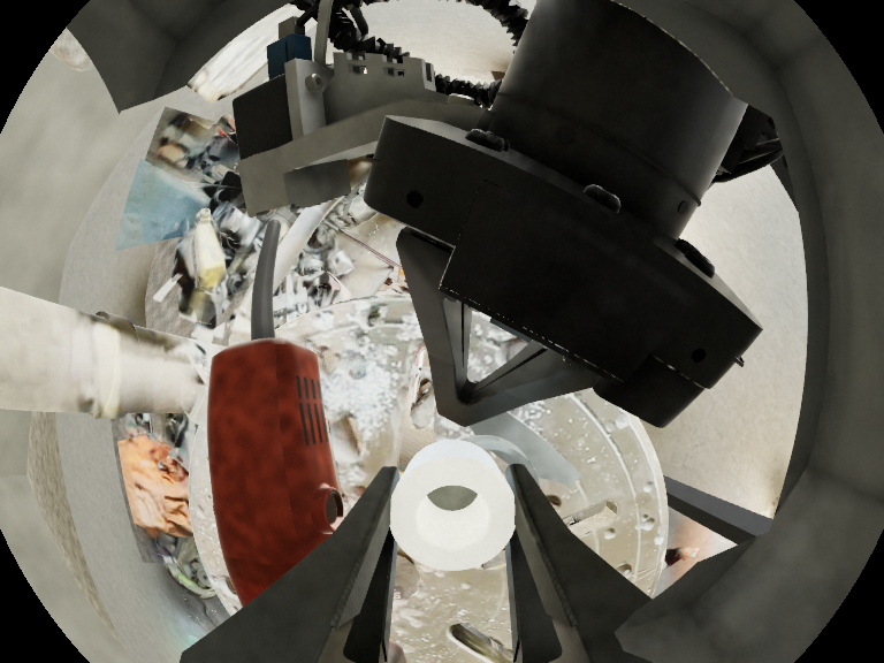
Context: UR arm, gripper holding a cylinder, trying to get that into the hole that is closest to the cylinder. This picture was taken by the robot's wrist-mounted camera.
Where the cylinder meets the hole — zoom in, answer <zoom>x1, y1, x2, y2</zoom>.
<zoom>330, 320, 640, 630</zoom>
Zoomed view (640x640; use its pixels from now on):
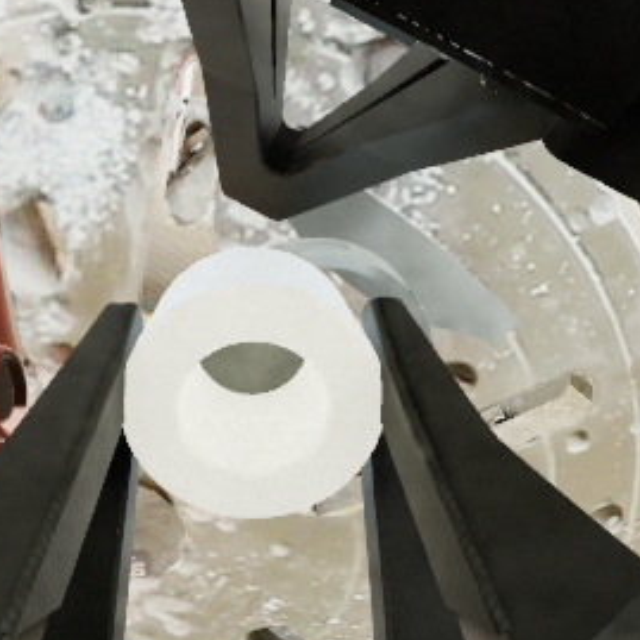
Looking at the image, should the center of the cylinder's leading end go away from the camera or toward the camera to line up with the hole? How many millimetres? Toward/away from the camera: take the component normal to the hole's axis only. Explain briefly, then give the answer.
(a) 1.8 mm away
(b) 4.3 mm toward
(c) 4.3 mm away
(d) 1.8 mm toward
Leading end at (251, 342), hole at (322, 362)
Gap along the axis ≈ 1.6 mm
Pushed straight in, it lands at (252, 339)
Its miss has a component of 23.0 px toward the camera
Scale that way ≈ 5.29 px/mm
Offset = 23.0 / 5.29 = 4.3 mm
Final answer: c
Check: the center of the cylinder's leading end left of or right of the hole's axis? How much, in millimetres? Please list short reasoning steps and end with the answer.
Leading end at (251, 342), hole at (322, 362)
Gap along the axis ≈ 1.6 mm
Pushed straight in, it lands at (252, 339)
Its miss has a component of 70.5 px left
Scale that way ≈ 5.75 px/mm
Offset = 70.5 / 5.75 = 12.3 mm
Final answer: 12.3 mm left
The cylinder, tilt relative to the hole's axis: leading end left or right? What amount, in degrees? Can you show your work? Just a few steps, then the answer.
Leading end at (251, 342)
30 mm back along its center line: (253, 405)
If it were straight, that would be at (239, 404)
The difference has a component of 13.8 px right
At about 7.7 px/mm, that's 13.8 / 7.7 = 1.8 mm
Its back end leans asin(1.8 / 30) = 3° that way, so its leading end points left
Final answer: 3° left
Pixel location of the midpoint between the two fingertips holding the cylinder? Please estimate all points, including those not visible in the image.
(252, 325)
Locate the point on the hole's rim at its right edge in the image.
(421, 359)
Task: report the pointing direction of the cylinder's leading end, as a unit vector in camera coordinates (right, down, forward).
[0.02, 0.17, 0.99]
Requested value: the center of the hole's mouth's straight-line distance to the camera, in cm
12.5 cm
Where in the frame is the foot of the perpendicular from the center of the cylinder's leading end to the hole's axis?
(322, 365)
